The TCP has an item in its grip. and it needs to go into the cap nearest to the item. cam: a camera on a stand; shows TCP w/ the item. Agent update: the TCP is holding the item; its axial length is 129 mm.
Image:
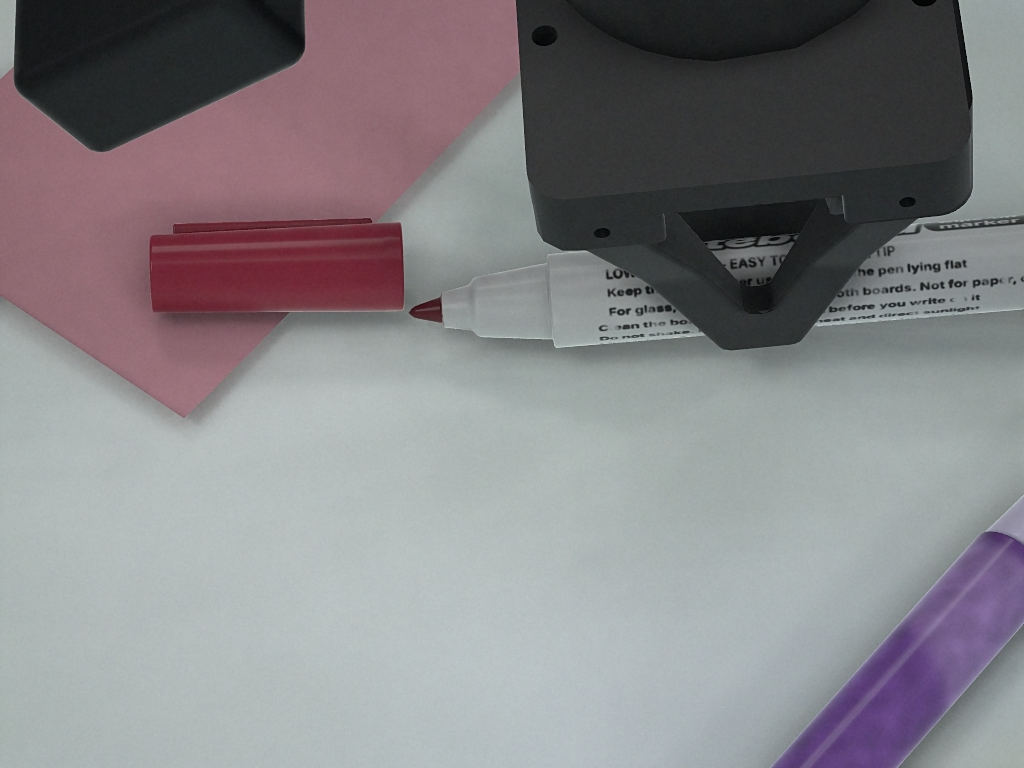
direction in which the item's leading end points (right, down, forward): [-1.00, 0.08, 0.04]
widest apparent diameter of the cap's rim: 78 px
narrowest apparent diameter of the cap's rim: 2 px

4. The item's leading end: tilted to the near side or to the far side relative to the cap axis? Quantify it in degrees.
5 degrees to the far side

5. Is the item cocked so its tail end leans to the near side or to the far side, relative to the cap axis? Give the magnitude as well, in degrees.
5 degrees to the near side
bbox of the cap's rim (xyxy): [400, 227, 403, 305]

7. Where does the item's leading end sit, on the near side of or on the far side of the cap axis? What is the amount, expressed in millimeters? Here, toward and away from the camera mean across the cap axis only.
Hard to tell from this view: somewhere between 12 mm to the near side and 18 mm to the far side. I'd look again from closer, or from another side.
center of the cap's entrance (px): (402, 266)

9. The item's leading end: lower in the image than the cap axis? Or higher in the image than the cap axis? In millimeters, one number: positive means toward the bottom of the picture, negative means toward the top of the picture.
+8

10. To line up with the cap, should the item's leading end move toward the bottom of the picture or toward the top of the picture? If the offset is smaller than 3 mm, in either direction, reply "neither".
up
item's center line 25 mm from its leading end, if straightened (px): (550, 308)
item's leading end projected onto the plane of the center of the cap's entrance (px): (404, 313)

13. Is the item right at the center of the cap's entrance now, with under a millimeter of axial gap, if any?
yes

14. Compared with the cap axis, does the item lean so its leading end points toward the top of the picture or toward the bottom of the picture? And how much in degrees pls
3 degrees down
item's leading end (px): (407, 312)
